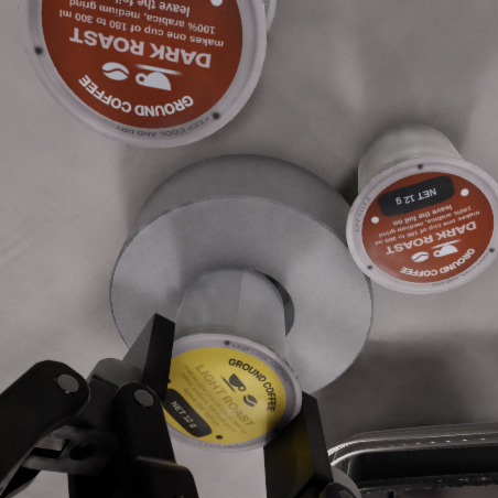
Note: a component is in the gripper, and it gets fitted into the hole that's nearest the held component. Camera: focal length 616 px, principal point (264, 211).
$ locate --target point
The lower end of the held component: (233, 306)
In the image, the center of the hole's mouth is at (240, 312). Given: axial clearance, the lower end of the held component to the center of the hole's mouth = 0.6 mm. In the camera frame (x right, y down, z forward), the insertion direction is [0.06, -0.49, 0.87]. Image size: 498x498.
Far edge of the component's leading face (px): (227, 343)
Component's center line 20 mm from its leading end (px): (227, 342)
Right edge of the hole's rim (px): (294, 320)
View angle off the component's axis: 38.9°
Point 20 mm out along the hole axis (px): (234, 349)
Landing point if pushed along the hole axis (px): (233, 305)
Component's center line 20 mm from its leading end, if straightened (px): (227, 342)
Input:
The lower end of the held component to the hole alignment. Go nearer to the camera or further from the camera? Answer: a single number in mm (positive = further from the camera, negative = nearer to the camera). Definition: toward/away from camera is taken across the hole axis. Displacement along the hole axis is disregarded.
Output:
3.0
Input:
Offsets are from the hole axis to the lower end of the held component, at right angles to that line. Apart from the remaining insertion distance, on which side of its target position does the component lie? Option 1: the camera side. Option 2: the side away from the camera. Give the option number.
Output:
1
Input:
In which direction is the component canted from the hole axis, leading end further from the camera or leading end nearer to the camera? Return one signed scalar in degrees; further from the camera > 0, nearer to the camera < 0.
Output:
-0.1
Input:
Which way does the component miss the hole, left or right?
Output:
left
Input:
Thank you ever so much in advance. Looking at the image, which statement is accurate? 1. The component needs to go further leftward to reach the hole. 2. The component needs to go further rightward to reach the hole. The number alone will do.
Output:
2
